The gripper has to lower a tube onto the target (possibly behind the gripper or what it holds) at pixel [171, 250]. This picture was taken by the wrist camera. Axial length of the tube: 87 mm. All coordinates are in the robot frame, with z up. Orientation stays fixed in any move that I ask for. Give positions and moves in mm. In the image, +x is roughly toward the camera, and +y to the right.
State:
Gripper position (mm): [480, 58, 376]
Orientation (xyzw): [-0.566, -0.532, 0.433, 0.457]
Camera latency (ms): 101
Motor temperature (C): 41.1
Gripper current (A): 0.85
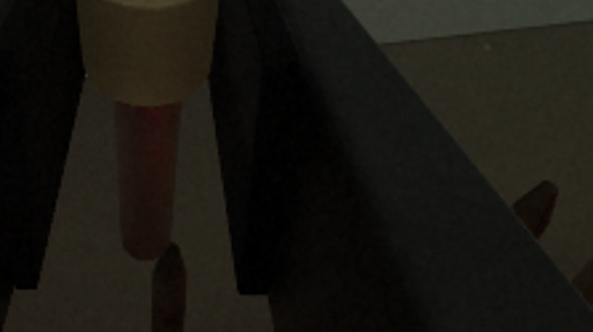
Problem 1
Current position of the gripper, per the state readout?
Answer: [480, 58, 376]
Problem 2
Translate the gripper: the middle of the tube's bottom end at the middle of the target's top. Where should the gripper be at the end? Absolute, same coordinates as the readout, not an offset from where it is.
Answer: [484, 64, 375]
